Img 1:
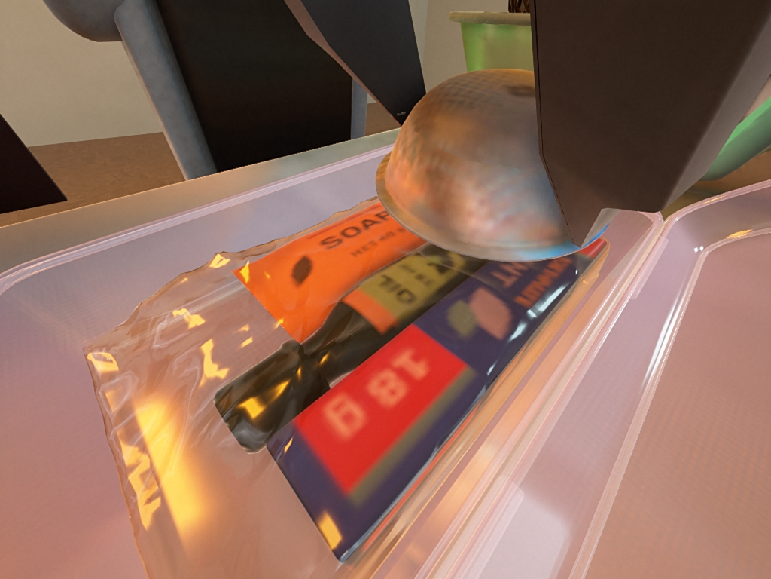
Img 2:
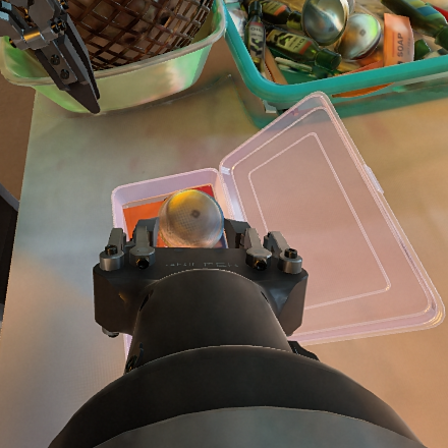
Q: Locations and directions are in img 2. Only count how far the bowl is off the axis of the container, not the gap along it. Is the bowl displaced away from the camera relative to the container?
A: Yes

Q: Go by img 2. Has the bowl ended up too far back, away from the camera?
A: Yes

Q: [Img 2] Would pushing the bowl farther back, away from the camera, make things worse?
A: Yes

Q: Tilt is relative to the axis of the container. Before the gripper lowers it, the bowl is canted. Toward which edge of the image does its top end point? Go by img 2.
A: Right

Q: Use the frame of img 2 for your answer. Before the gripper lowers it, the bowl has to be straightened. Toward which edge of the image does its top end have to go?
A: Left

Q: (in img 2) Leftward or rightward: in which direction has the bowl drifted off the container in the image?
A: Rightward

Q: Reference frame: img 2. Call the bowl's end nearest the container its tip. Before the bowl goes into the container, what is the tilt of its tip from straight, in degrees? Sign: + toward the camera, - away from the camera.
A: -6°

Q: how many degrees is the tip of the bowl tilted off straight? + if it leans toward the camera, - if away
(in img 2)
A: -6°
